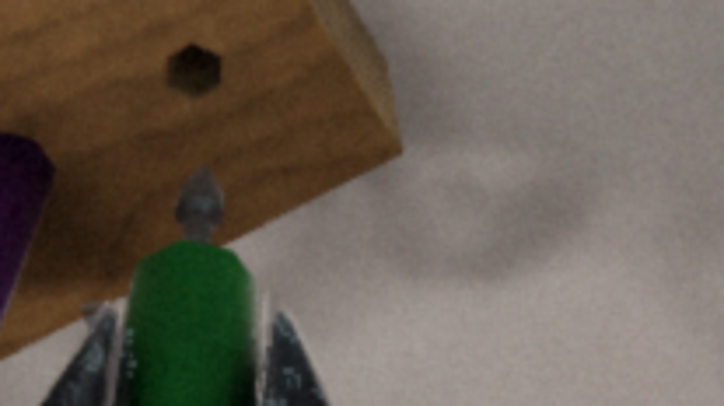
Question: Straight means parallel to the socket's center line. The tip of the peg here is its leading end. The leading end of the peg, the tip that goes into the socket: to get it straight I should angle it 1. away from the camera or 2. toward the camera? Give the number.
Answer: 1
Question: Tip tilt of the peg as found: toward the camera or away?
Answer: As found, the tip is tilted 7° toward the camera.
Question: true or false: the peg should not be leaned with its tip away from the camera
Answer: false
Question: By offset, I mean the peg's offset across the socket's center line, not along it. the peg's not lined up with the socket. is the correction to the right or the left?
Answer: to the left
